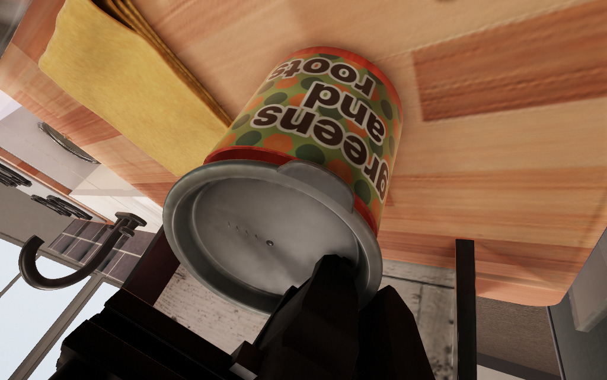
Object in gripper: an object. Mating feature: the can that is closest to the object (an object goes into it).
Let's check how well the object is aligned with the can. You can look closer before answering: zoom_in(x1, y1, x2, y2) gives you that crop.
zoom_in(110, 0, 480, 370)
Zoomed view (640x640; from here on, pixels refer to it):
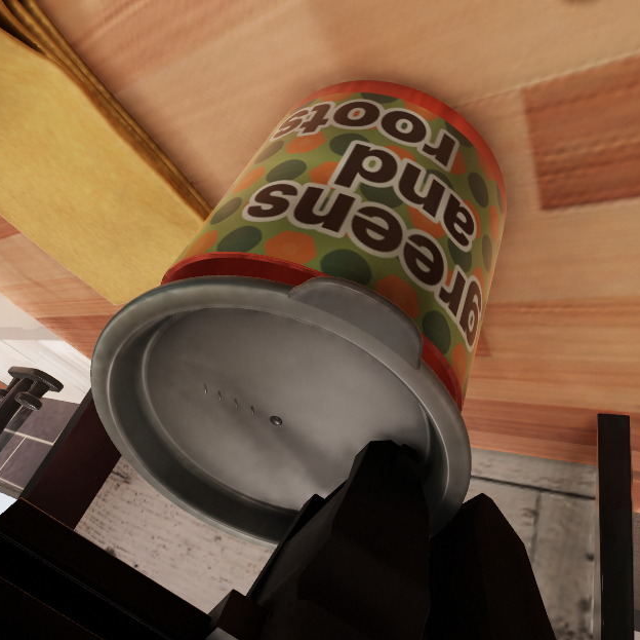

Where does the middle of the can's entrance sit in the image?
(302, 368)

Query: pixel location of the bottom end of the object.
(281, 423)

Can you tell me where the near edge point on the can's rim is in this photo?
(340, 285)

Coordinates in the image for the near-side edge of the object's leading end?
(333, 310)

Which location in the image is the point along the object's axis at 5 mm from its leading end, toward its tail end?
(272, 444)

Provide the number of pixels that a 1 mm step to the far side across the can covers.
2.1

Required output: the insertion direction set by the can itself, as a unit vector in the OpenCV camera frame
[0.35, -0.78, 0.52]

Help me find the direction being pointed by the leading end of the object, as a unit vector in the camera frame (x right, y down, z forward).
[0.23, -0.57, 0.79]

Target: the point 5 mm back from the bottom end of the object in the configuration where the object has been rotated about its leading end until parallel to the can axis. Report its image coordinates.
(269, 448)

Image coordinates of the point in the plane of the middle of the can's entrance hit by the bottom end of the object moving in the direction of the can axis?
(308, 365)

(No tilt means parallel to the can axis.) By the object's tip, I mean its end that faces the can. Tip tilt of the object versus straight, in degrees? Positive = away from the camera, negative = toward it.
+21°

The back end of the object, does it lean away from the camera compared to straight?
No

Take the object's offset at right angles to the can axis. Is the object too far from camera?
No

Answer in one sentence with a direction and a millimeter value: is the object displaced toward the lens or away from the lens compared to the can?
It is displaced 3 mm toward the lens.

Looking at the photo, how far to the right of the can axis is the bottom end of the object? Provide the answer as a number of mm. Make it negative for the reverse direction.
1

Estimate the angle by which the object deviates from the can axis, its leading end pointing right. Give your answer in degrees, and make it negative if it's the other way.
-1
